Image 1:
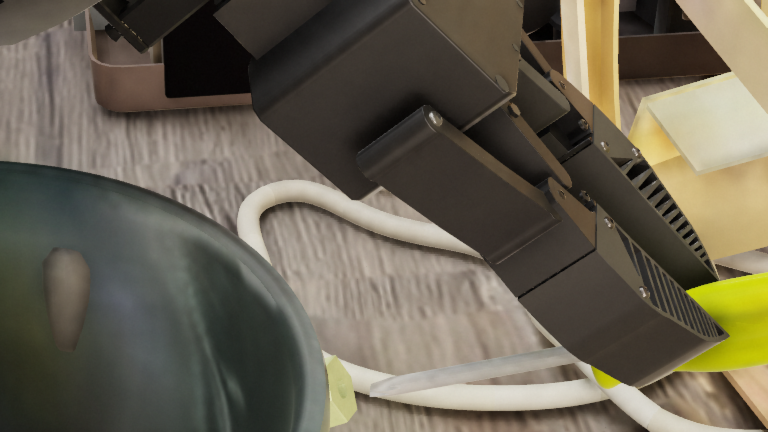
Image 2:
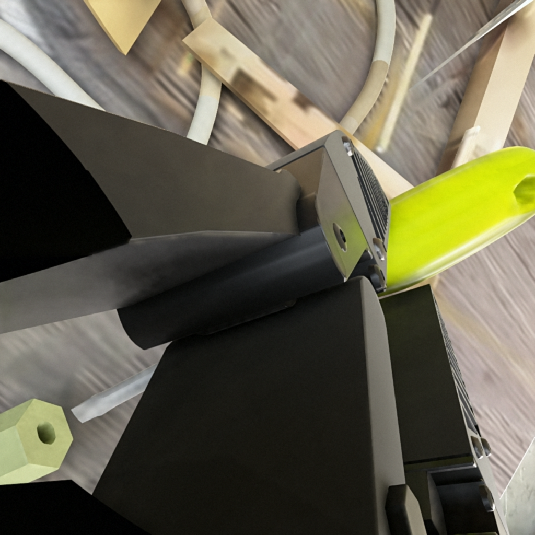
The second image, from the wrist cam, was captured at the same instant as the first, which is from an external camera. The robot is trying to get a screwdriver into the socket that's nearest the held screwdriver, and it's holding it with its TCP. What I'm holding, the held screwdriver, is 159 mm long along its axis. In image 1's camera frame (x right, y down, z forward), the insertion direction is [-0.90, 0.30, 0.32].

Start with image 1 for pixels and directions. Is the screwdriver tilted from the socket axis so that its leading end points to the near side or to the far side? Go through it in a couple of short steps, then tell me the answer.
If it were straight, the screwdriver would be seen about 69° from end-on
It's seen about 74° from end-on
Its rear end leans 74 - 69 = 5° to the far side, so its leading end points to the near side
Answer: Near side
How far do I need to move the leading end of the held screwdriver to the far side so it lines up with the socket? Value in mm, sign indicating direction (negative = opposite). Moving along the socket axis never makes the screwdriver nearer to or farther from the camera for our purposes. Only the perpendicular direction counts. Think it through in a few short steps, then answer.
Image 1: leading end at (370, 390), socket at (341, 388)
Image 2: leading end at (76, 416), socket at (46, 432)
Let g be the gap along the axis, d the offset away from image 1's camera, and s the offset downward in image 1
s ≈ 3.2 mm
In image 1 it looks 8.3 mm out along the axis: 0.93 g + 0.37 d = 8.3
In image 2 it looks -0.7 mm across the axis (down is positive): -0.97 d + 0.24 s = -0.7
Solving: g = 8.3 mm, d = 1.5 mm
Answer: -1.5
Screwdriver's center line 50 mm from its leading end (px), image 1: (526, 362)
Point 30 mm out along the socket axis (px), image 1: (429, 362)
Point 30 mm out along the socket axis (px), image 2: (132, 393)
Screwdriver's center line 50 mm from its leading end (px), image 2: (222, 339)
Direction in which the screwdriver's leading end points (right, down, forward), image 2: [-0.88, 0.47, -0.01]
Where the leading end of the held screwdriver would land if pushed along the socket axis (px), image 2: (53, 426)
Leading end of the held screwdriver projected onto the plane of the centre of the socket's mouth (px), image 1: (346, 397)
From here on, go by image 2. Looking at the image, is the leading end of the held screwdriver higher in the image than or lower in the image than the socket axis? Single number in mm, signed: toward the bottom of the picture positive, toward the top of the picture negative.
-0.7
